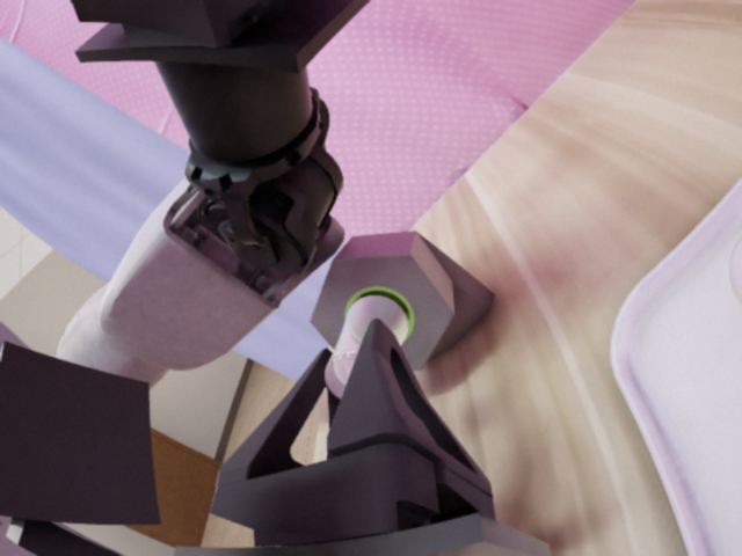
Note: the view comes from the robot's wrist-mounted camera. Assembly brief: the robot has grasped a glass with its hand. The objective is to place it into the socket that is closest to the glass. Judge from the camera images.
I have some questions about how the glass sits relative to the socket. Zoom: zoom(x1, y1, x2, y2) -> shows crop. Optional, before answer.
zoom(310, 280, 430, 400)
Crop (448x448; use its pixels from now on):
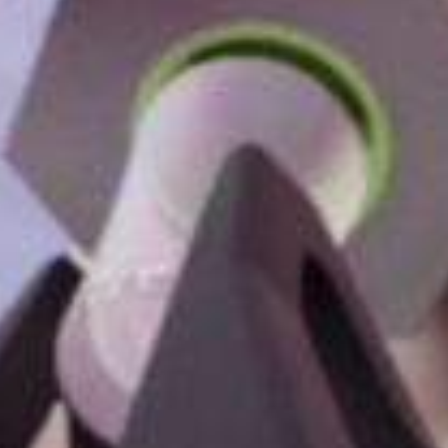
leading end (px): (249, 167)
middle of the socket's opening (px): (258, 145)
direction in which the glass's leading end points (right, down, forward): [0.19, -0.31, 0.93]
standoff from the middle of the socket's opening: 7.5 mm
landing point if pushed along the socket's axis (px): (257, 142)
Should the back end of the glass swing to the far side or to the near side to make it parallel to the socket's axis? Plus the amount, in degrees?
far side, 3 degrees
